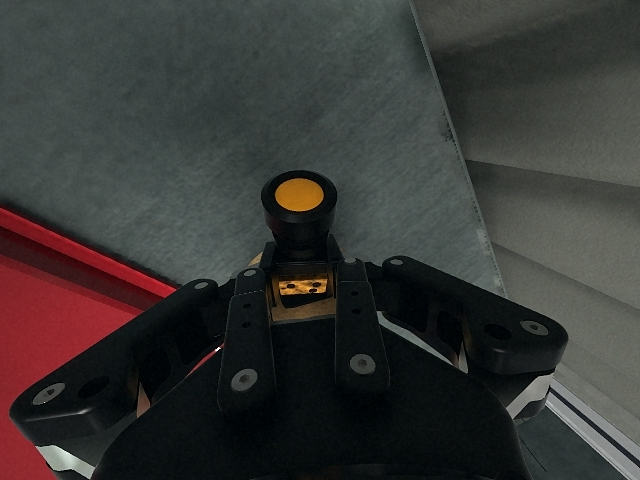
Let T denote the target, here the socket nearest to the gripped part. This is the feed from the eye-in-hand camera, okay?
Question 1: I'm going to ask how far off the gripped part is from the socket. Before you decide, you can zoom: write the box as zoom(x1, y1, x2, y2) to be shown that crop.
zoom(140, 90, 430, 380)
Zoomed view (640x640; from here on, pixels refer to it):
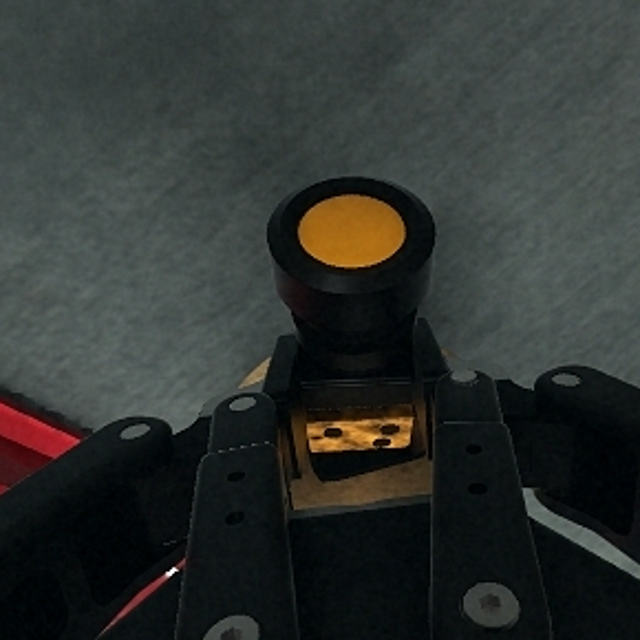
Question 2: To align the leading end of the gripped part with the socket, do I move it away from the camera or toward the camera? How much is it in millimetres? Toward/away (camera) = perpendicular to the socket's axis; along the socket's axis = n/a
Away, 5 mm
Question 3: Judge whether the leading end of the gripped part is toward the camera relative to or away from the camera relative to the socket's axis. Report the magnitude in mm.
Toward, 5 mm
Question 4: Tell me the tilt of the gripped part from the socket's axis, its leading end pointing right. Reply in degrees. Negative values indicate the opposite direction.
-1
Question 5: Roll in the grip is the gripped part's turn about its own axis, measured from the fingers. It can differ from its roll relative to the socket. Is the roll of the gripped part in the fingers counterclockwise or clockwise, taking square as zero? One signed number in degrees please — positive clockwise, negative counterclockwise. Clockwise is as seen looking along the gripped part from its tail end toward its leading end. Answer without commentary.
2
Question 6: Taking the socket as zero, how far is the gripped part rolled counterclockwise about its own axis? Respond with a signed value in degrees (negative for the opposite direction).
-13
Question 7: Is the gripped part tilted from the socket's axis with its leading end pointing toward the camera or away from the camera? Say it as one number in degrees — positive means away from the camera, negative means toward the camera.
13
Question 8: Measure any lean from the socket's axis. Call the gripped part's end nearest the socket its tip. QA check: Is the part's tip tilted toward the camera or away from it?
The tip is tilted 13° away from the camera.
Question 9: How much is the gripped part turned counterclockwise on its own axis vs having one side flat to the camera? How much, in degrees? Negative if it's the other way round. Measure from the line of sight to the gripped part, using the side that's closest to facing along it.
1
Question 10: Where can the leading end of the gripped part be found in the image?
(358, 399)
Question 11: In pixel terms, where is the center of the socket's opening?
(360, 418)
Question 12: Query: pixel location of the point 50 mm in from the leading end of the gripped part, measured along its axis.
(354, 291)
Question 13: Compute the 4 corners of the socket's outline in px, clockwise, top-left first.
(297, 388), (392, 366), (430, 450), (320, 480)
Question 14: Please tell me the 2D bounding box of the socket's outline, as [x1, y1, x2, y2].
[297, 366, 430, 480]
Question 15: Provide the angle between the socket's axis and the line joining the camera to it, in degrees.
40°
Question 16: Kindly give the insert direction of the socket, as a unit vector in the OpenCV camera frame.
[0.00, 0.75, 0.66]
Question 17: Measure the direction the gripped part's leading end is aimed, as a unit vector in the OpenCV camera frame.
[-0.04, 0.59, 0.81]
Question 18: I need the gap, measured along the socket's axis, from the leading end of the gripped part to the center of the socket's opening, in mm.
15 mm
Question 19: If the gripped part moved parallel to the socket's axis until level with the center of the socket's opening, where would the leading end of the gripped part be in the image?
(360, 430)
